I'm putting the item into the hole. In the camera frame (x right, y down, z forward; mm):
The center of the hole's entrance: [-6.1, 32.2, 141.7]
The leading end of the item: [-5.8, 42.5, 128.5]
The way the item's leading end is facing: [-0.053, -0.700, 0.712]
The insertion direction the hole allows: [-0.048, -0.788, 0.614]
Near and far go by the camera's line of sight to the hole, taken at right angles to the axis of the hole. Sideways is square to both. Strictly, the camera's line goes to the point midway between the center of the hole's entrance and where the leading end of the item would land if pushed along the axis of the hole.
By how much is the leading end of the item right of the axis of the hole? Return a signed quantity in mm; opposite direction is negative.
-0.6
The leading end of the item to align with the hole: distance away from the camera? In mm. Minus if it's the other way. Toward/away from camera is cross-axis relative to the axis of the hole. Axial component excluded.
4.0
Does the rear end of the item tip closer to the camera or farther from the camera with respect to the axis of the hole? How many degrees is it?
closer, 8 degrees
